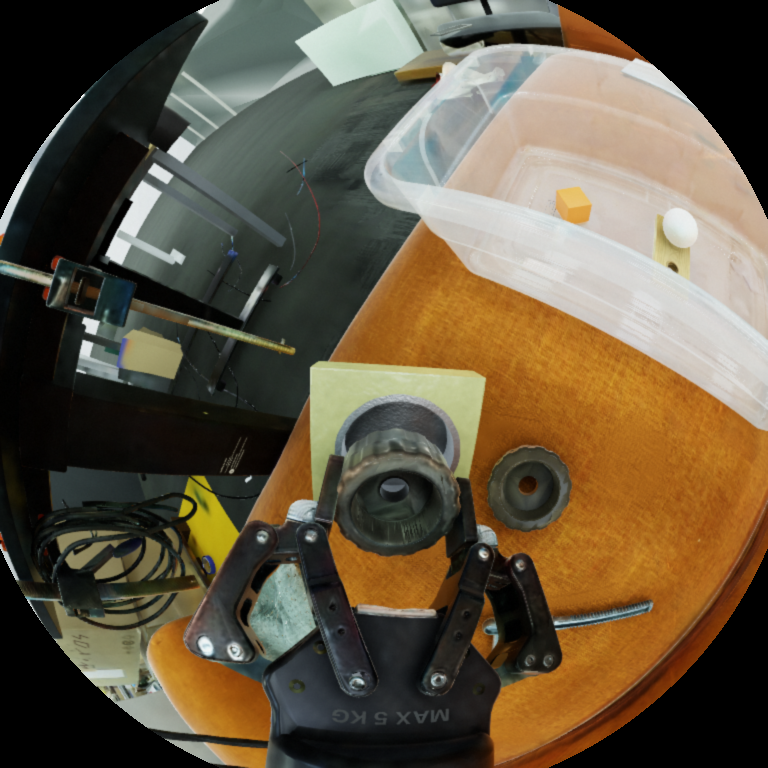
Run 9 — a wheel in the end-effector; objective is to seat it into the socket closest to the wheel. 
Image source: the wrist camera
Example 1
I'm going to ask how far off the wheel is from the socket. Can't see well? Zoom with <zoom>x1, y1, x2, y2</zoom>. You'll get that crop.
<zoom>300, 360, 510, 570</zoom>
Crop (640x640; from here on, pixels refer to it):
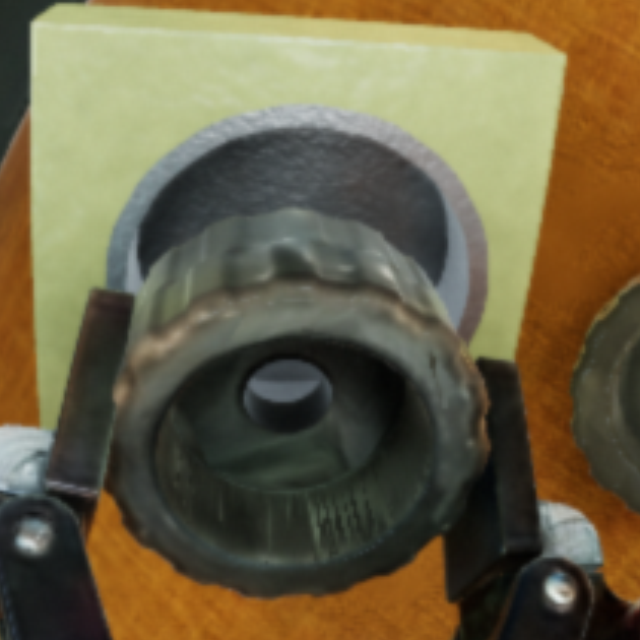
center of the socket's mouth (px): [299, 292]
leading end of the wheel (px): [283, 367]
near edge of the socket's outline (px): [282, 127]
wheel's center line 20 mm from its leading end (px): [291, 425]
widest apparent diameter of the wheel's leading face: 334 px
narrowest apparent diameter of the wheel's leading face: 289 px
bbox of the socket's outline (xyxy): [126, 126, 468, 431]
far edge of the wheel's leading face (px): [298, 499]
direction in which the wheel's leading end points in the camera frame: [-0.03, -0.16, 0.99]
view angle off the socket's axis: 27°
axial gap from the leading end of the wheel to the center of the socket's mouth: 11.6 mm
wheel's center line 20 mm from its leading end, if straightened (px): [289, 432]
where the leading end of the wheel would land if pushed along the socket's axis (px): [281, 334]
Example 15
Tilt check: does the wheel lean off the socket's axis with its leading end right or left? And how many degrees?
left, 1°
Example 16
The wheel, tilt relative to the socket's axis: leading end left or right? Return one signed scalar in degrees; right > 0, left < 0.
-1
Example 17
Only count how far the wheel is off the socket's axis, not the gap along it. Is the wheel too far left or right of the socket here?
left
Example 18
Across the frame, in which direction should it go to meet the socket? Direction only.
right
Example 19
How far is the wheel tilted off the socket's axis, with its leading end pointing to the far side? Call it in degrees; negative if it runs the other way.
+4
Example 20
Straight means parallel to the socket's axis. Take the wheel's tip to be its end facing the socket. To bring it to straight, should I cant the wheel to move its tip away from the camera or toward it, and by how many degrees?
Tip toward the camera, 4°
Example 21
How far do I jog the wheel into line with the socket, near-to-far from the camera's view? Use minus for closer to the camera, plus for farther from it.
-8.7 mm
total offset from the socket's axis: 9.7 mm
